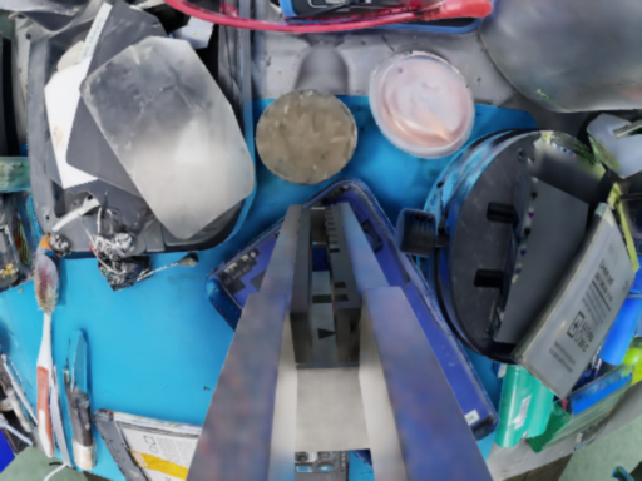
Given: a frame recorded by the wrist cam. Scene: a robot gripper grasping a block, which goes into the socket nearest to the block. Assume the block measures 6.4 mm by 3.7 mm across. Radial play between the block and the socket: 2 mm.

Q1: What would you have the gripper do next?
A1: Twist the block 6.0° clockwise, as seen from its tail end. Then slide it straight in.
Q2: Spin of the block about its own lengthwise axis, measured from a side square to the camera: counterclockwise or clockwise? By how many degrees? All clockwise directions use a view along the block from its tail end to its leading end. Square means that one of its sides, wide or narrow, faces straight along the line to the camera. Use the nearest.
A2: Can't tell exactly from this view: somewhere between 7.0° clockwise and 23.0° counterclockwise. I'd look again from closer, or from another side.
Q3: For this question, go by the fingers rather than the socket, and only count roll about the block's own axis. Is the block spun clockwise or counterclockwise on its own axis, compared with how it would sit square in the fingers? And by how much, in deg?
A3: Can't tell exactly from this view: probably between 3.0° clockwise and 27.0° counterclockwise. A closer look or another angle would help.
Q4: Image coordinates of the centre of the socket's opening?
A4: (323, 298)
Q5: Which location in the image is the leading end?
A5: (320, 247)
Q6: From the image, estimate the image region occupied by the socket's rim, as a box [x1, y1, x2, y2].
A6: [307, 294, 339, 303]
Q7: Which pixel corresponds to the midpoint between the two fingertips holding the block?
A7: (319, 223)
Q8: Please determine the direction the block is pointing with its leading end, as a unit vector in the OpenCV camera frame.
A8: [0.04, 0.98, 0.18]
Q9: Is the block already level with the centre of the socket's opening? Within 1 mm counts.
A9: No
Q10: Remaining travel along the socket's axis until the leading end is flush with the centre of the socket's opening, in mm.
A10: 17 mm
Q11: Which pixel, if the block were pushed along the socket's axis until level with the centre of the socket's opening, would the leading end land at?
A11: (322, 298)
